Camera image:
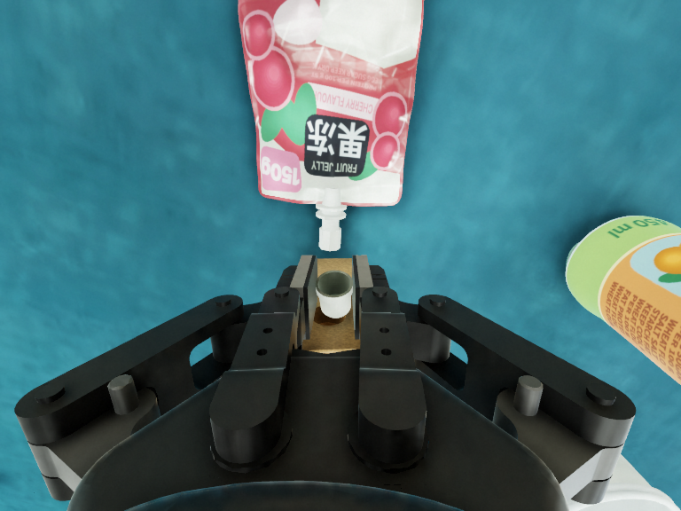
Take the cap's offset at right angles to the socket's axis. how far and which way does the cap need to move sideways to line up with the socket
3.6 mm left
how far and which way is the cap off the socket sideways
3.6 mm right
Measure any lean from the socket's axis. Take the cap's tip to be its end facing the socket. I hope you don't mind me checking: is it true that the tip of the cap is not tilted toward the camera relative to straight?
Yes
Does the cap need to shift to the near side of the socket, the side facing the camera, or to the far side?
near
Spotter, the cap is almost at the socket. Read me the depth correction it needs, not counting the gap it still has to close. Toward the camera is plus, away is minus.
+2.9 mm
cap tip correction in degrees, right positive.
-3.8
